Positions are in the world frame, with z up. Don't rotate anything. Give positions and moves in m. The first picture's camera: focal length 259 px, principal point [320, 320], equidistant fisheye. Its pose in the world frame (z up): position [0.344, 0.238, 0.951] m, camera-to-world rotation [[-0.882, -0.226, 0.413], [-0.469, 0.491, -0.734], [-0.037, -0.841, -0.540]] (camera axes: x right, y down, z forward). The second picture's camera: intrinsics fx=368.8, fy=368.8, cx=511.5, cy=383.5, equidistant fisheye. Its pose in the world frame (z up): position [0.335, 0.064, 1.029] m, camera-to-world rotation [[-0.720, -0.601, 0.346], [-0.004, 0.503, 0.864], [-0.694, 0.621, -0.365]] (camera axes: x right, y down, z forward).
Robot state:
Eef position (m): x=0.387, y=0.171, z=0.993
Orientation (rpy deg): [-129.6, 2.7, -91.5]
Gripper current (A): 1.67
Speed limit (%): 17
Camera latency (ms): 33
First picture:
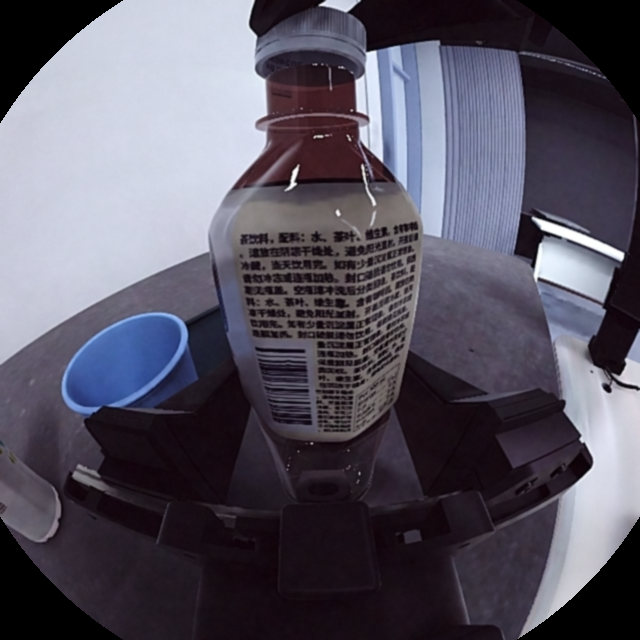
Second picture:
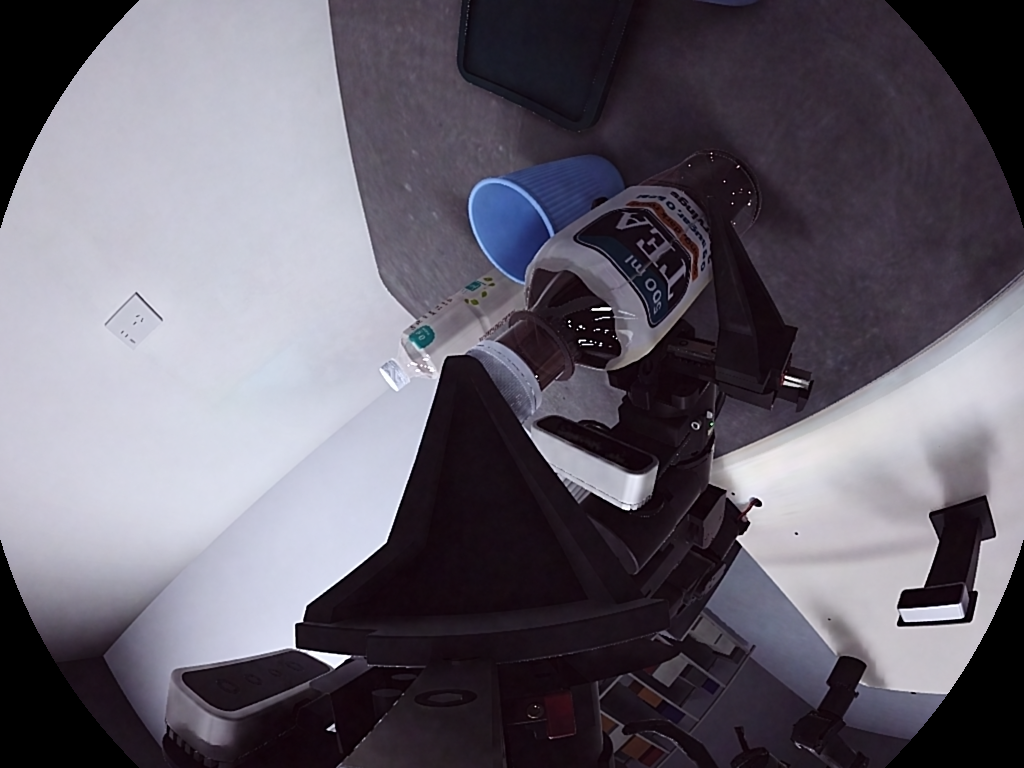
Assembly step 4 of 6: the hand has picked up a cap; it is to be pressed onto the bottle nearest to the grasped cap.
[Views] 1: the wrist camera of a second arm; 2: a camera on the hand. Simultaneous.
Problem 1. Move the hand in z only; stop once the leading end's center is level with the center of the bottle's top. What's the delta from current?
x=0.000, y=0.000, z=-0.003
